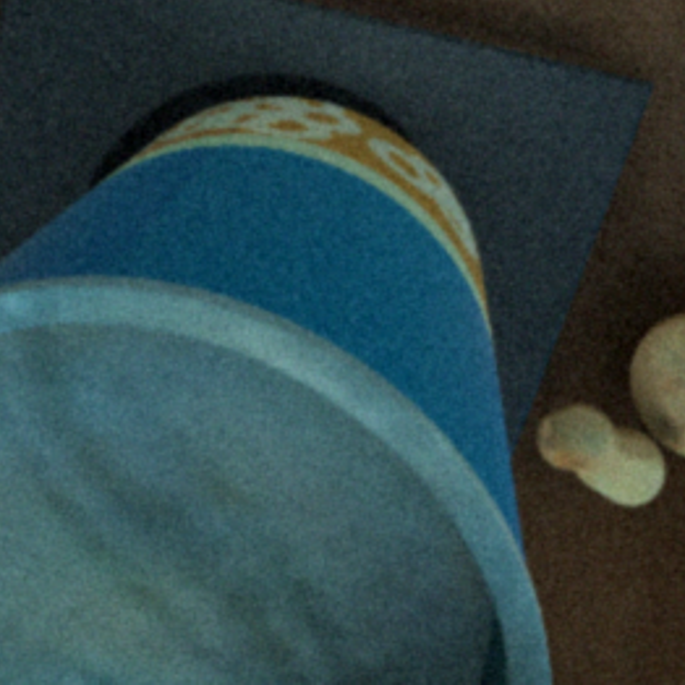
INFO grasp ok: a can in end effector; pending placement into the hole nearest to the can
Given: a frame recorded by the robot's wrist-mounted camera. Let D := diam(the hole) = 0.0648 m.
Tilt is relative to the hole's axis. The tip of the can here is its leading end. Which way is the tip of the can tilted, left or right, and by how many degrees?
Right, 14 degrees
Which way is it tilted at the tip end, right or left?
right
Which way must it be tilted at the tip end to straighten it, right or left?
left
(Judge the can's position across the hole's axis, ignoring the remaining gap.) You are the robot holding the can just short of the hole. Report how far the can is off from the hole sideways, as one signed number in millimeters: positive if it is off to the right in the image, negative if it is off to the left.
+2.0 mm
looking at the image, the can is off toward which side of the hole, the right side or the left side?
the right side
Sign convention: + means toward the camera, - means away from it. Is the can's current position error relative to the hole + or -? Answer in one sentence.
The error is -.
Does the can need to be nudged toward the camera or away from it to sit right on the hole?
Toward it
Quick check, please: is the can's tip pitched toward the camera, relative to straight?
No
